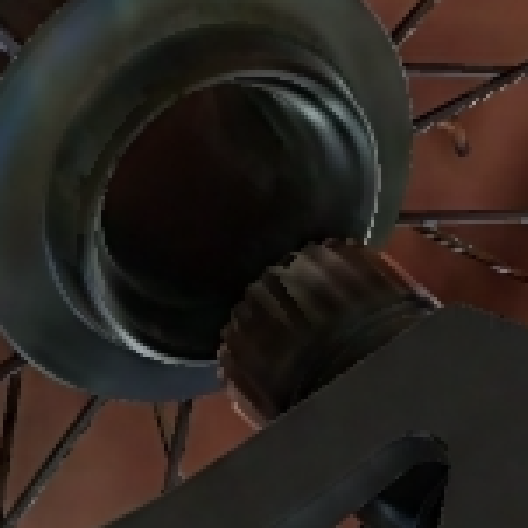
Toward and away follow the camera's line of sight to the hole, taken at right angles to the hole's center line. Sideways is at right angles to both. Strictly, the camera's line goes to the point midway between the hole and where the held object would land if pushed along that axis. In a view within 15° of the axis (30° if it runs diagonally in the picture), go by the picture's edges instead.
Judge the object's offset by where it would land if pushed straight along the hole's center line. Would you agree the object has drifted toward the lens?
No

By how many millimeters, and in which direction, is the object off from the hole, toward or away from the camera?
9 mm away from the camera

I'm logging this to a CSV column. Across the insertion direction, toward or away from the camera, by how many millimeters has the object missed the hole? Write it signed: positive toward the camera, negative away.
-9

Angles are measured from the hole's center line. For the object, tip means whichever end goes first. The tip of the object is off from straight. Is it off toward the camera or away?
toward

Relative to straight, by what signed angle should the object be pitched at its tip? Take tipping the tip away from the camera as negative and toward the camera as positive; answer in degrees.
-11°

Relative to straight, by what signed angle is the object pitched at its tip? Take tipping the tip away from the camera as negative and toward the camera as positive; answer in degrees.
+11°

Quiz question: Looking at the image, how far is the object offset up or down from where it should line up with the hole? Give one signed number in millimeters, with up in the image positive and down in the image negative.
-4 mm

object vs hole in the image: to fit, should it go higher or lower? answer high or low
high
